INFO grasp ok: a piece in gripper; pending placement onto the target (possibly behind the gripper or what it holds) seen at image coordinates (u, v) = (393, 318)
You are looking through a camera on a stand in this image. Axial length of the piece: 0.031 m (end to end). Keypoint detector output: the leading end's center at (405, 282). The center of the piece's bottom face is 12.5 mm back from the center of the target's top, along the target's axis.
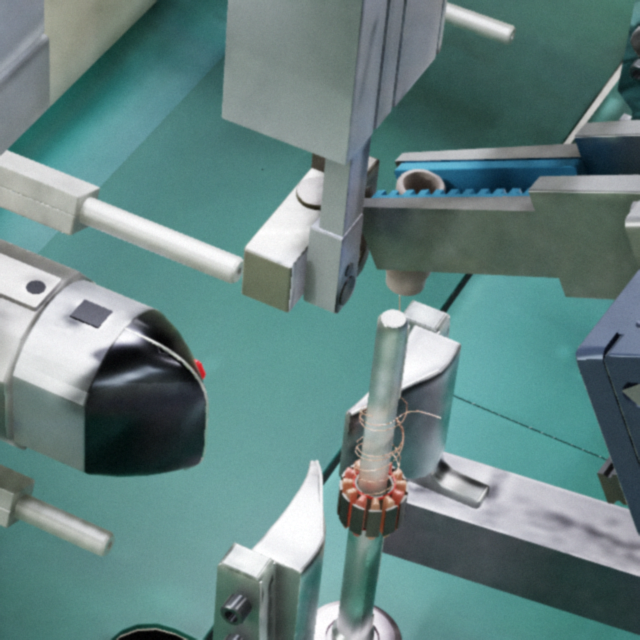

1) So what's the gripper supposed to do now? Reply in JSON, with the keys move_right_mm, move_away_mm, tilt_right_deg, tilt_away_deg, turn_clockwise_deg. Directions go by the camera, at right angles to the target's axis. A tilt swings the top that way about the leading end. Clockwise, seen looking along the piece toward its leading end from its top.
{"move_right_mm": -1.6, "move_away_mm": 0.7, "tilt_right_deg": -1, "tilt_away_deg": 1, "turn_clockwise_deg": 0}

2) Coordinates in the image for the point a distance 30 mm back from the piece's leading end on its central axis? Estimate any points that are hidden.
(421, 186)

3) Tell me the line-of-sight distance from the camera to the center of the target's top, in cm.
55.0 cm

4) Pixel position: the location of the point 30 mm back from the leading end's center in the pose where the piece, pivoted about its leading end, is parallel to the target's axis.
(418, 183)

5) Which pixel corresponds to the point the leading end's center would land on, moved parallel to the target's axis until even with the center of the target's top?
(400, 321)
